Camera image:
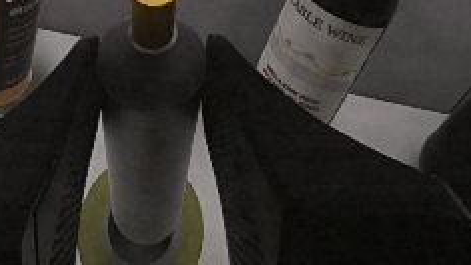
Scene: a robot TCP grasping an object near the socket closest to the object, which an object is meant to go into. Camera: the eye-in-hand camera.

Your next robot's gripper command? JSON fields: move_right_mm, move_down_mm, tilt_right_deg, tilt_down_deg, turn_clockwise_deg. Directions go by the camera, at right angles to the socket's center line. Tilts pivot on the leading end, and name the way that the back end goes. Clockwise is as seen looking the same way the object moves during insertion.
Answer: {"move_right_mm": -2.0, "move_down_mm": 0.4, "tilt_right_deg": 1, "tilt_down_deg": 1, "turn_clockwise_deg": 0}
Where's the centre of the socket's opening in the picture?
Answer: (140, 223)
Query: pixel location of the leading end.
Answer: (146, 201)
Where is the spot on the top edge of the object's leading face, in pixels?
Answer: (148, 163)
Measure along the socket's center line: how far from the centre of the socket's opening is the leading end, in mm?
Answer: Unclear when looking along the axis: roughly 19 to 43 mm. A look from the side would help.
